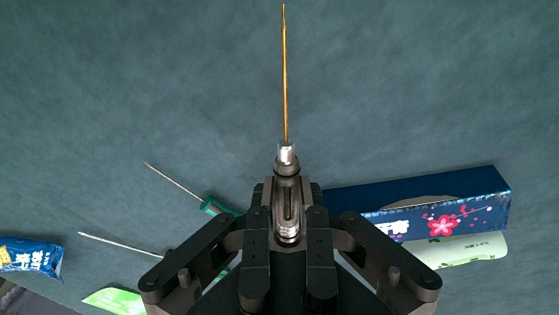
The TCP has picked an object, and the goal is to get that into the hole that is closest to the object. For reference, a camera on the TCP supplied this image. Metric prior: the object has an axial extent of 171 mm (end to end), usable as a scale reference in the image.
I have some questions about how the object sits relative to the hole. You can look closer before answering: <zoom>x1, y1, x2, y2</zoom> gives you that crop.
<zoom>230, 160, 340, 270</zoom>
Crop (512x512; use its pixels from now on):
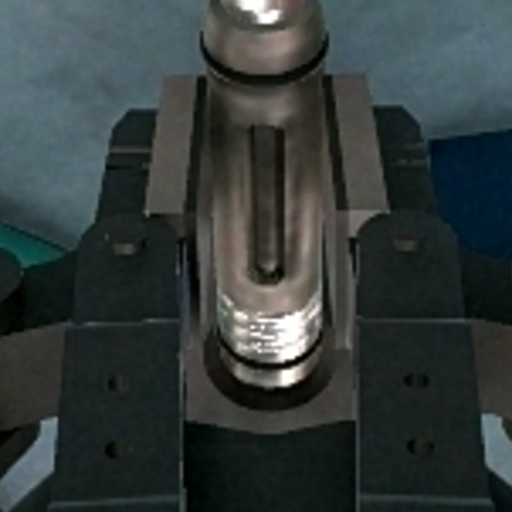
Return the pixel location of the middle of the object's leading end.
[270, 351]
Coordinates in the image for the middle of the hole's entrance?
[270, 352]
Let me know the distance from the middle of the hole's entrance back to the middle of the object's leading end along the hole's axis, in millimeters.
1.1 mm
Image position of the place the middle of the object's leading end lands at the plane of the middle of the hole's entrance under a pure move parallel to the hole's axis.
[270, 355]
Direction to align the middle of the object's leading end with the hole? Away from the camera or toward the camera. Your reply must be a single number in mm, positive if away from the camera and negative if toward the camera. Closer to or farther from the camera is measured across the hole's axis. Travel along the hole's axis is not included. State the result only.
0.6
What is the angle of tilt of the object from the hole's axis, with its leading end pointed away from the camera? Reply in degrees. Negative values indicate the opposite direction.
-3
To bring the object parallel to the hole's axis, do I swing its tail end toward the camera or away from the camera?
toward
